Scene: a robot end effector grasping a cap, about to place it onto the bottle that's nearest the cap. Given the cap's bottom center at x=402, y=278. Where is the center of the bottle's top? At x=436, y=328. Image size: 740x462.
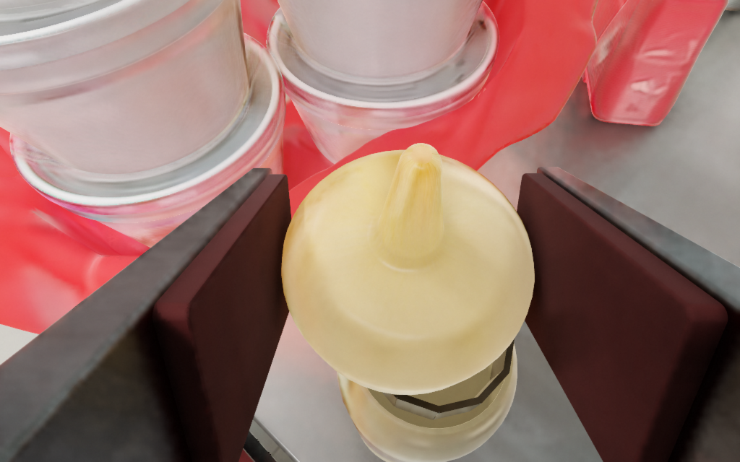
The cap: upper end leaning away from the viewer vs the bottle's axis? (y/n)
no
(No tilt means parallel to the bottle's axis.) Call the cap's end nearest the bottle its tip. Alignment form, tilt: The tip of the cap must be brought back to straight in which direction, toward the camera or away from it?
The tip must be brought back 6° toward the camera.
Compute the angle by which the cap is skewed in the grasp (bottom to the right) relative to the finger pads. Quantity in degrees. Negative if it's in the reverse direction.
1
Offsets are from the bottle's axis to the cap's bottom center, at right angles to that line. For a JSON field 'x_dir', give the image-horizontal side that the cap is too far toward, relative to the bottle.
left
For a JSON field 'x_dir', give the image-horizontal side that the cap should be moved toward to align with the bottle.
right
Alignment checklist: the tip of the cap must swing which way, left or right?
right
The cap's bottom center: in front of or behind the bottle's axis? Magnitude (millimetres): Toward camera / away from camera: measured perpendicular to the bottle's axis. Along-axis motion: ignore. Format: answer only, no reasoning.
0.6 mm behind
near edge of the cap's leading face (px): x=373, y=390
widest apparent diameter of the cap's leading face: 219 px
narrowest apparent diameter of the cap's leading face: 209 px
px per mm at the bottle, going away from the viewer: 4.1
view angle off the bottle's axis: 19 degrees
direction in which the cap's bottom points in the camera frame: [0.03, 0.41, 0.91]
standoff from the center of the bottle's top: 21.9 mm
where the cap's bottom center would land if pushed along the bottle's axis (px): x=398, y=315
